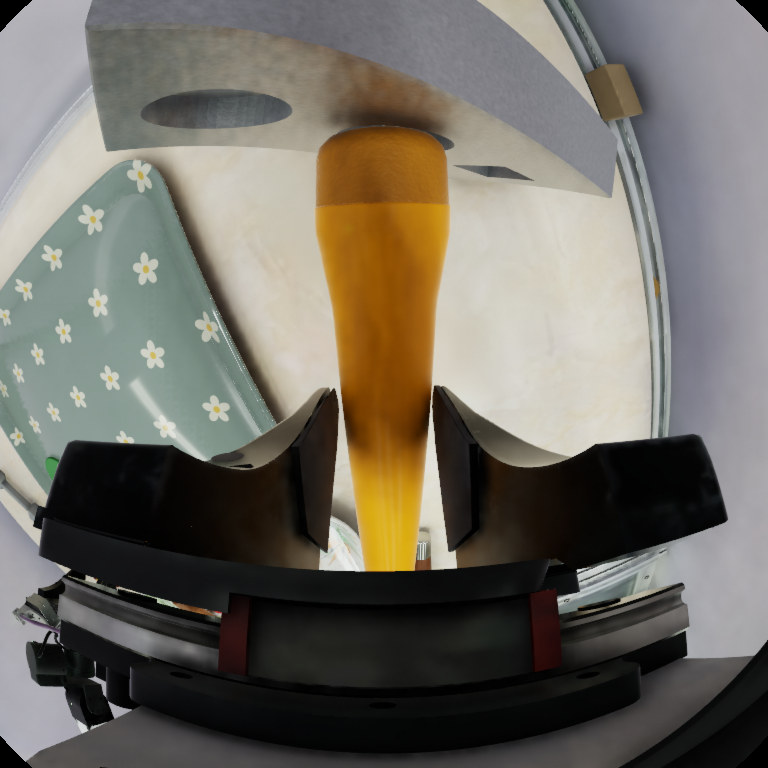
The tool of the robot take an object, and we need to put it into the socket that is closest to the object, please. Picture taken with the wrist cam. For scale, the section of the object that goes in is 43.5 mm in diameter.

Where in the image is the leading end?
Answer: (380, 131)

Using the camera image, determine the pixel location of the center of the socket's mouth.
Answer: (395, 139)

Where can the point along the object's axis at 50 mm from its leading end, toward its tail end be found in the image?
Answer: (383, 272)

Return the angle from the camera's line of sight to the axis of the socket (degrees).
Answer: 78°

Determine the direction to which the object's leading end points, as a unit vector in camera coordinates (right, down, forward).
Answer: [-0.02, -0.89, -0.45]

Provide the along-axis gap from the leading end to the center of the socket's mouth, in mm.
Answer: 1.1 mm

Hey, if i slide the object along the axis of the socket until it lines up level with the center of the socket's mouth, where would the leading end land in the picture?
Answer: (381, 129)

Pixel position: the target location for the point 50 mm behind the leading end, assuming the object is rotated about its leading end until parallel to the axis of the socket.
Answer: (368, 271)

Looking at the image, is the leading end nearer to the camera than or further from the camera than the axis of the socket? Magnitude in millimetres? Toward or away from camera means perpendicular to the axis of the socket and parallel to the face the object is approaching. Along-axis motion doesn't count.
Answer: nearer, 16.0 mm

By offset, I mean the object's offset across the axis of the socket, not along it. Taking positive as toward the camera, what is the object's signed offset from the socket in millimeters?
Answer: +16.0 mm

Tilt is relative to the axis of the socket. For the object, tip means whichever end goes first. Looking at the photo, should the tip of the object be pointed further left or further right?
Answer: It should be pointed further right.

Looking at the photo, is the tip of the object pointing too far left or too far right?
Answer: It's pointing too far left.
